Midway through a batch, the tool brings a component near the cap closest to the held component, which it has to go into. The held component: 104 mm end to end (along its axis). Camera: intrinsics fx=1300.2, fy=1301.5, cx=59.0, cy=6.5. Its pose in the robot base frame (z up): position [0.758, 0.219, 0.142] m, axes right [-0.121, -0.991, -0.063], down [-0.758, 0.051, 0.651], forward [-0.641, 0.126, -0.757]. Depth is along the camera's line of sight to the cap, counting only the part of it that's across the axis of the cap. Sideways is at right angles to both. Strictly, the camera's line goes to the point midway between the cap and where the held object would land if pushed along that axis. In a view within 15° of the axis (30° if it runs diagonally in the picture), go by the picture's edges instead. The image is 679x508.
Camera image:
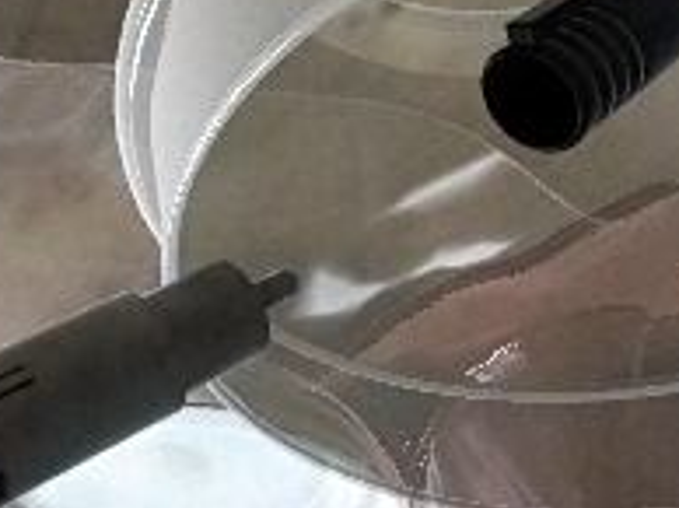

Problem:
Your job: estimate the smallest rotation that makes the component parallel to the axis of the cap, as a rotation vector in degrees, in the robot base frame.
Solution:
[9, -2, 0]
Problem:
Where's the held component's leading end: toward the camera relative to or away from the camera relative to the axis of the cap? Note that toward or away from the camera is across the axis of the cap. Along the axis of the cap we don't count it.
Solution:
Away
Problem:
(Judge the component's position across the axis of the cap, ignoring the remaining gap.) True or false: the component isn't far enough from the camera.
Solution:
False
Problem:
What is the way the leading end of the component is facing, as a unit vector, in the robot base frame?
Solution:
[-0.19, -0.79, -0.58]
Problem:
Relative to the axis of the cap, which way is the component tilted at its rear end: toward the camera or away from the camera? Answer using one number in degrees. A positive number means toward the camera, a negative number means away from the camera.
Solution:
-3
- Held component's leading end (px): [297, 277]
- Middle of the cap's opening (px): [530, 101]
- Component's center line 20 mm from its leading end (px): [118, 366]
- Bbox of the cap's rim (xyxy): [485, 53, 578, 148]
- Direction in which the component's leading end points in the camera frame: [0.84, -0.28, 0.46]
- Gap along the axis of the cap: 35.7 mm
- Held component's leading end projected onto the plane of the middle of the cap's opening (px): [513, 117]
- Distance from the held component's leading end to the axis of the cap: 3.3 mm
